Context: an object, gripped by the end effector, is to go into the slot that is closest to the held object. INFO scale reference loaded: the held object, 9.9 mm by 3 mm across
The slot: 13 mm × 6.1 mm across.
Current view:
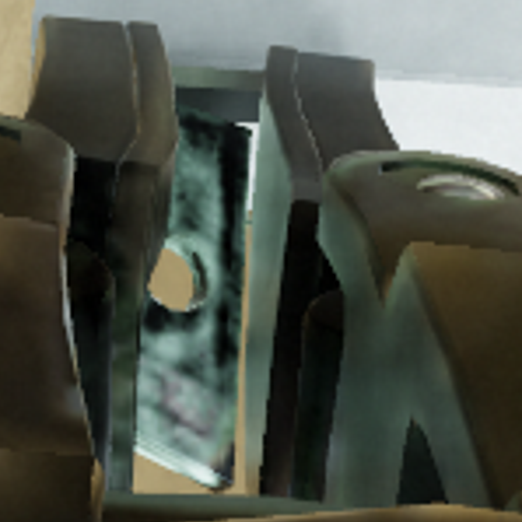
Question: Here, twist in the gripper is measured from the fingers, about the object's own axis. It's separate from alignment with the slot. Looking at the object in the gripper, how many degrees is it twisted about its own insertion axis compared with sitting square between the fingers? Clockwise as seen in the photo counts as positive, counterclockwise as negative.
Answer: 20°

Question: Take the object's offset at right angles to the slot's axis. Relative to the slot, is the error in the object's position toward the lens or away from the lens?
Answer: Toward the lens

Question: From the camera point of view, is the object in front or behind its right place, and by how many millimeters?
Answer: In front, 2.7 mm

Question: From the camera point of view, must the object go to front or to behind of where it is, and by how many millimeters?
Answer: To behind, 2.7 mm

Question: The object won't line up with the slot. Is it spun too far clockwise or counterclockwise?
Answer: It's spun 21° too far clockwise.
